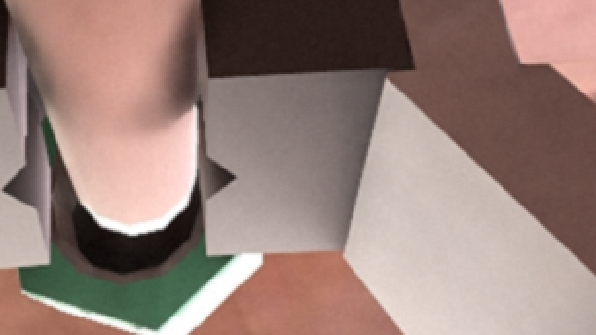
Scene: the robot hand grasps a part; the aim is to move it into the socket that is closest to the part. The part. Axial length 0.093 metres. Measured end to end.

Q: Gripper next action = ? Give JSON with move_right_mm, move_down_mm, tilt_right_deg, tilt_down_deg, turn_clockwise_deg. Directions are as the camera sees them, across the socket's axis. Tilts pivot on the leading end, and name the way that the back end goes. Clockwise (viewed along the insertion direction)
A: {"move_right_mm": -3.2, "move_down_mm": -1.2, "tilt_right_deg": -5, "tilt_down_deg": -5, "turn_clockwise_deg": 0}
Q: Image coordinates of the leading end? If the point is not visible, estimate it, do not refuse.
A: (135, 172)
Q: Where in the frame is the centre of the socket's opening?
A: (125, 194)
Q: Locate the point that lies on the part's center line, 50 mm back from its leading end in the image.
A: (105, 62)
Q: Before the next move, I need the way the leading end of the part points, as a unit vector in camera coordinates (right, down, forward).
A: [-0.02, 0.15, 0.99]
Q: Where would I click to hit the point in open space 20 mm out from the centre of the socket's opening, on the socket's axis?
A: (100, 157)
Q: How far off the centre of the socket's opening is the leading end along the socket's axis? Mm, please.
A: Hard to tell from nearly end-on: about 13 to 26 mm. A side view would settle it.
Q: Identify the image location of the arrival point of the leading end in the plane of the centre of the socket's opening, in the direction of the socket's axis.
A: (153, 204)
